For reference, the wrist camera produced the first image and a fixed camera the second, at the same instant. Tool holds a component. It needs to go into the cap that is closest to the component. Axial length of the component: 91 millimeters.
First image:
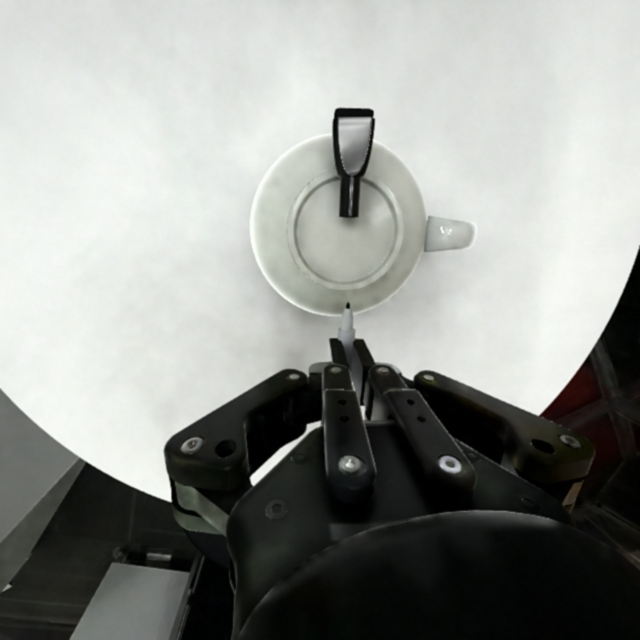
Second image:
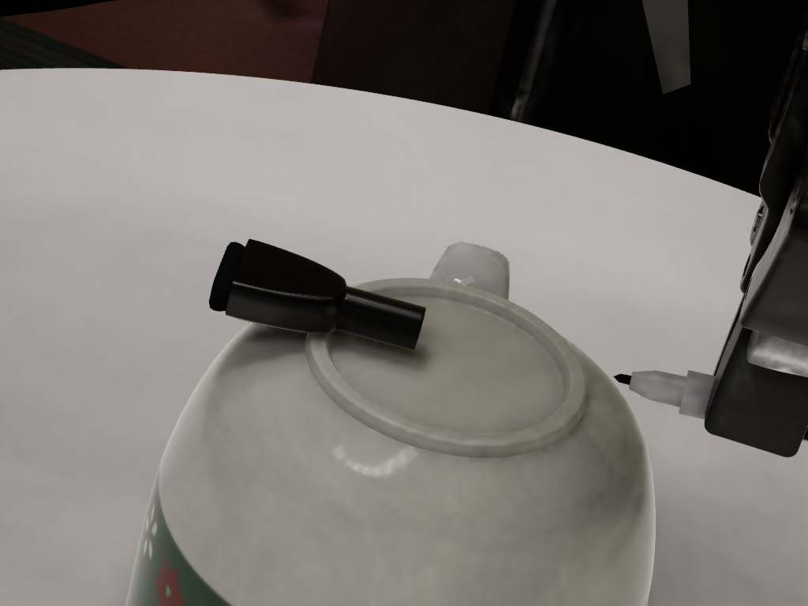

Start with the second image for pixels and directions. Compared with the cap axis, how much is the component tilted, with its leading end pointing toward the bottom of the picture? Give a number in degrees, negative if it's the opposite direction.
+2.8

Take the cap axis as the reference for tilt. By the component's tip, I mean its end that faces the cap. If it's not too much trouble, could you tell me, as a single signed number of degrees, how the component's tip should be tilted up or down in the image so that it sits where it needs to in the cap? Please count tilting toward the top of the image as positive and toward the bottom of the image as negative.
+2.8°

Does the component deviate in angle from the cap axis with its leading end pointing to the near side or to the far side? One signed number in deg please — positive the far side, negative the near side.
+2.8

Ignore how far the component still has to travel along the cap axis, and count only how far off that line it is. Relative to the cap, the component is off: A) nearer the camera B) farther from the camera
B
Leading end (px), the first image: x=348, y=301
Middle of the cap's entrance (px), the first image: x=348, y=217
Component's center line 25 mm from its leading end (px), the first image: x=345, y=344
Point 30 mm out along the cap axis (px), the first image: x=345, y=275
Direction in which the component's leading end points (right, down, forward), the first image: [0.03, -0.97, -0.23]
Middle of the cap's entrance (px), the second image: x=420, y=329
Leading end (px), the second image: x=613, y=376
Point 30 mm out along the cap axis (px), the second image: x=550, y=364
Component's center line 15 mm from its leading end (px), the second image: x=679, y=391
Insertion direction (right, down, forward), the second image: [-0.96, -0.26, 0.02]
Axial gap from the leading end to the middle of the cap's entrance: 44 mm
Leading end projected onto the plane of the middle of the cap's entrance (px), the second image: x=422, y=324
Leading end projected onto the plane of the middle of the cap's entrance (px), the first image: x=352, y=217

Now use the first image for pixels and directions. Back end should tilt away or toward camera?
away

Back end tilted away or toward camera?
toward
